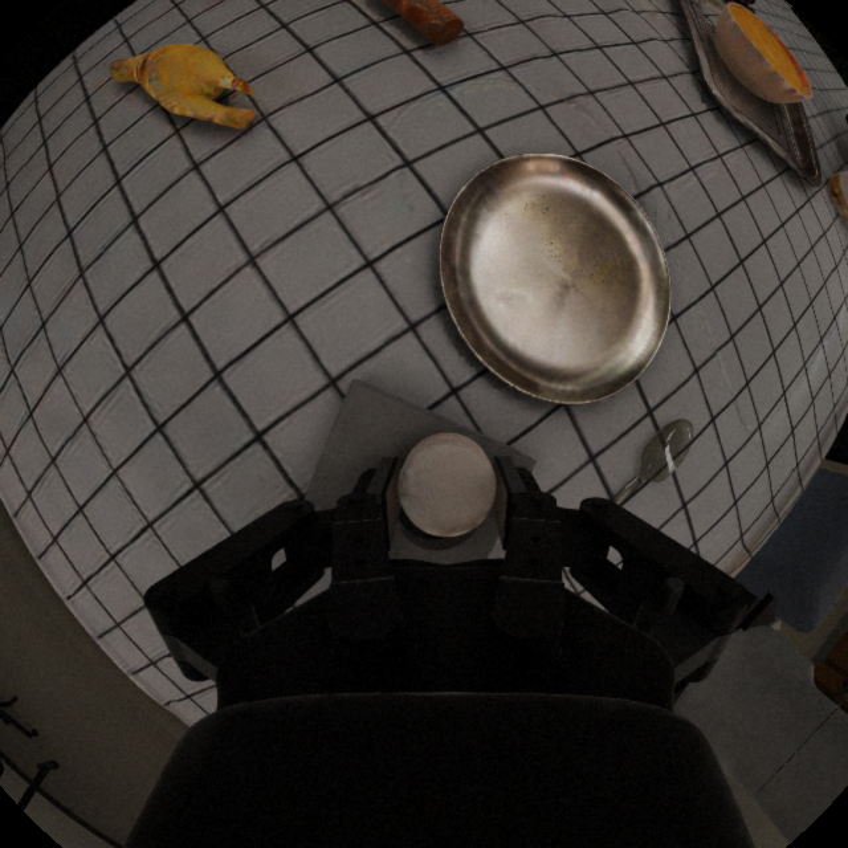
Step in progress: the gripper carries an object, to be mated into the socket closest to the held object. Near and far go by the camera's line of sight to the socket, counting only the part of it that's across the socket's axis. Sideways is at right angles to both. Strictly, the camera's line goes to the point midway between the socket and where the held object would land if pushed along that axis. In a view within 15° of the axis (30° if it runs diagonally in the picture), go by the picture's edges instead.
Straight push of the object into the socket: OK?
Not yet. Swing the object's back end 8 deg right and 5 deg farther from the camera, pivoting on its leading end. Move the object 8.3 mm left and 14.4 mm farther from the camera. Then push it straight in.

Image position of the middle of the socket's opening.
(440,508)

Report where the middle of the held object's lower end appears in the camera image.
(447,478)

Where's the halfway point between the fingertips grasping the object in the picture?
(446,484)

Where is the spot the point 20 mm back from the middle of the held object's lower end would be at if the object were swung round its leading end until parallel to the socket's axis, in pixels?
(455,493)

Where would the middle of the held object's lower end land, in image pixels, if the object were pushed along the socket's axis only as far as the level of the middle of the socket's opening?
(444,473)
